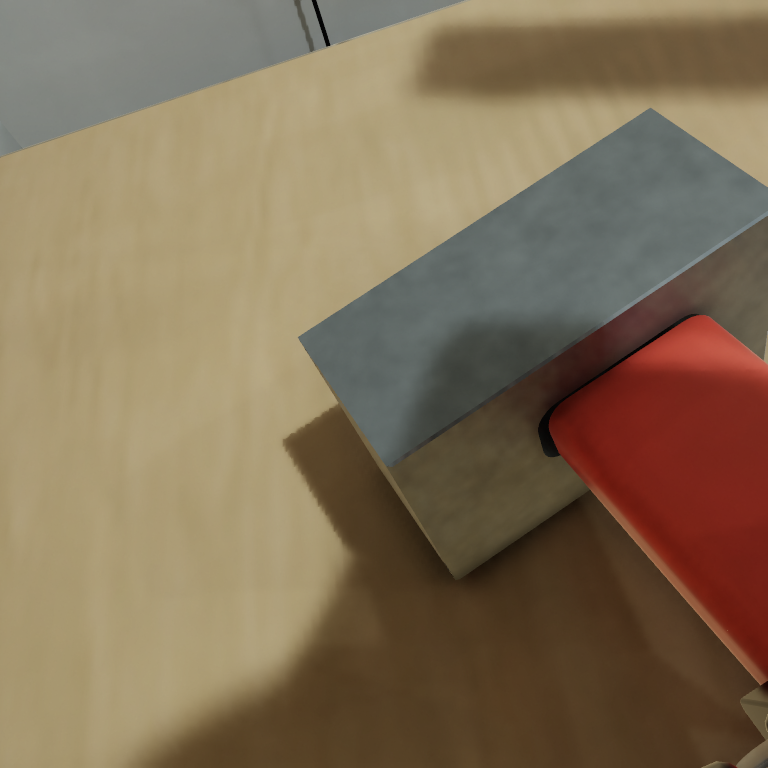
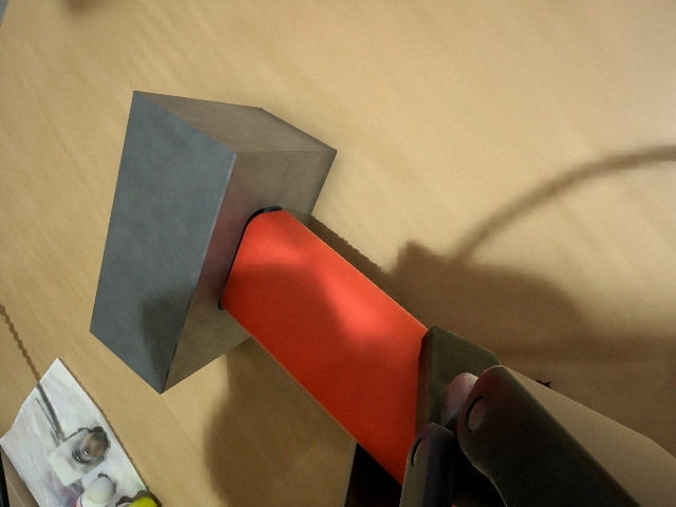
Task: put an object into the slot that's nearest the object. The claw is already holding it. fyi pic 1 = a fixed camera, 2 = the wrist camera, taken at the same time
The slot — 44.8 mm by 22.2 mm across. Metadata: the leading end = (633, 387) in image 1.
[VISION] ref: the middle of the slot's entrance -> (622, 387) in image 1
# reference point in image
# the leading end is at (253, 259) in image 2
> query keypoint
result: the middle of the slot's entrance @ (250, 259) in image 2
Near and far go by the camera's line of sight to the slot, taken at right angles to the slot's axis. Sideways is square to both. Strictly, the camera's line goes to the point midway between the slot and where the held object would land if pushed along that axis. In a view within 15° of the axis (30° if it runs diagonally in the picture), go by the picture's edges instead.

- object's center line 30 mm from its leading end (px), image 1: (724, 476)
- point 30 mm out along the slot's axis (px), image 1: (717, 482)
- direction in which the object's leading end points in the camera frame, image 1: [-0.40, -0.58, 0.71]
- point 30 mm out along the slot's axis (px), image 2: (313, 303)
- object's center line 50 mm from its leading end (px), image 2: (352, 350)
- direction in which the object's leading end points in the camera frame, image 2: [-0.72, -0.58, 0.38]
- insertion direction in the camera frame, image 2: [-0.81, -0.52, 0.28]
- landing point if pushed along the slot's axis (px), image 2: (249, 256)
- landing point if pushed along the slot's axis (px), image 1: (627, 381)

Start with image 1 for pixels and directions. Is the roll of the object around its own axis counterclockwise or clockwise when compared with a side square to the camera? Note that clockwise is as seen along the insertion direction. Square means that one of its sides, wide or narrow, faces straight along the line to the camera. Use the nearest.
clockwise

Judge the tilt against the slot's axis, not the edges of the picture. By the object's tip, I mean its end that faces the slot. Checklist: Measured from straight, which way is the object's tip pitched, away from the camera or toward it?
The tip is pitched 9° away from the camera.

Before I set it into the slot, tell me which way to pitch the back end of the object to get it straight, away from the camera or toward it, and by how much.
Away from the camera by 9°

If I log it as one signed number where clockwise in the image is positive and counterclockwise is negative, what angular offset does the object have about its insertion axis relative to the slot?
-3°

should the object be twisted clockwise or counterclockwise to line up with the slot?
clockwise

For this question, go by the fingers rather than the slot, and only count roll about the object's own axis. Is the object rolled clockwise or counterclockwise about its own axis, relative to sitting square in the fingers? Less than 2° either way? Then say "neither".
neither

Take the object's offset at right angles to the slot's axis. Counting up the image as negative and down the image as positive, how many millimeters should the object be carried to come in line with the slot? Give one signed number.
+1.8 mm
